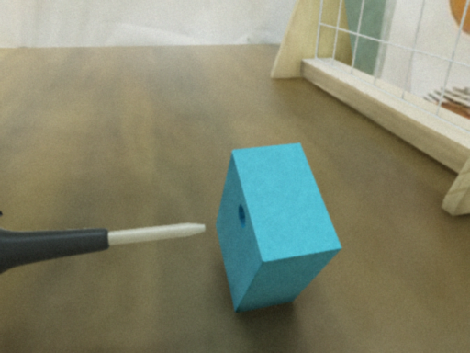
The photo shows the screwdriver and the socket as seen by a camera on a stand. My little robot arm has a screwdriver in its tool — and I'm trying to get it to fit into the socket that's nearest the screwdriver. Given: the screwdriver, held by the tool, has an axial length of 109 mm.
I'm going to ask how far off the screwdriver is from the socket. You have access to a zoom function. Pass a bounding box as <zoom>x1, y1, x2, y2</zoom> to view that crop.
<zoom>110, 150, 270, 310</zoom>
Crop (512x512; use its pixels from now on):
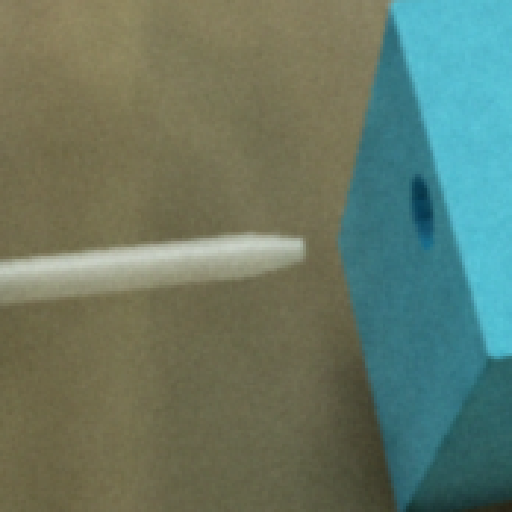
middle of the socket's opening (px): [422, 212]
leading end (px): [303, 249]
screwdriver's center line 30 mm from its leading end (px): [35, 279]
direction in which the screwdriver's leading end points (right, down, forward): [0.98, -0.09, 0.16]
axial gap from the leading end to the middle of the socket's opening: 13.9 mm
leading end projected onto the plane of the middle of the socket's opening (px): [420, 232]
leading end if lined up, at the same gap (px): [304, 229]
